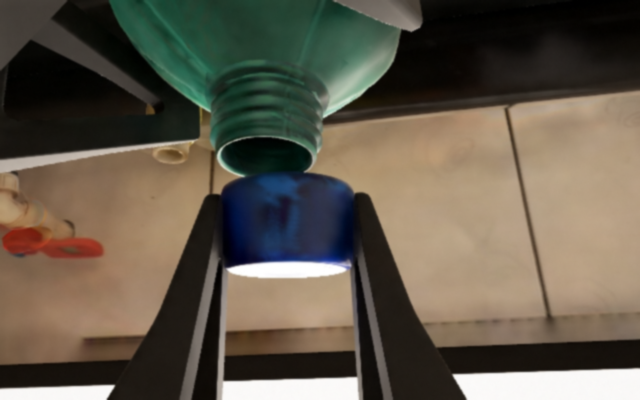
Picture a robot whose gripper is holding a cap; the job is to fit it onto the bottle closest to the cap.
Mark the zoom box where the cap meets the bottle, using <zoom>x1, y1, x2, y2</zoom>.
<zoom>120, 80, 410, 370</zoom>
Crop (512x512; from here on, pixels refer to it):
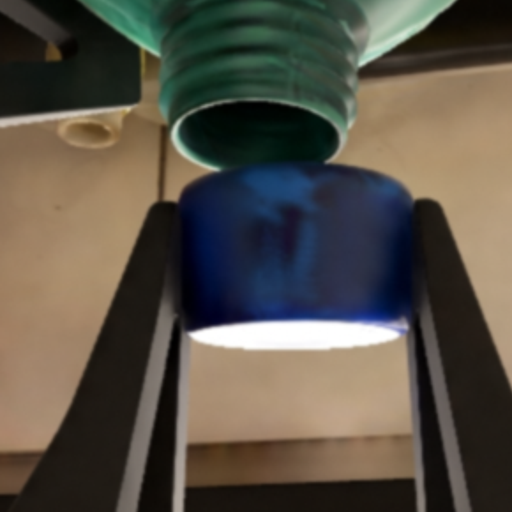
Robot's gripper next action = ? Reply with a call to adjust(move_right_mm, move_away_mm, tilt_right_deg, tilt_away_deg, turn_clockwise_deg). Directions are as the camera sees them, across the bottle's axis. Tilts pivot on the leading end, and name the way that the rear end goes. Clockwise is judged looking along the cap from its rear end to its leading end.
adjust(-5.9, 0.6, -1, -6, 0)
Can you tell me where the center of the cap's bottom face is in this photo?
[297, 199]
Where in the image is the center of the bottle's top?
[258, 140]
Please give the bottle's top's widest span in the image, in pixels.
180 px
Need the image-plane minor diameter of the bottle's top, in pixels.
81 px
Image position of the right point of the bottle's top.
[347, 142]
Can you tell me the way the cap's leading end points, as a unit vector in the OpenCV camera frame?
[-0.02, -0.96, 0.28]
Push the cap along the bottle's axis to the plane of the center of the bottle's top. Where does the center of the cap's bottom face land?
[297, 140]
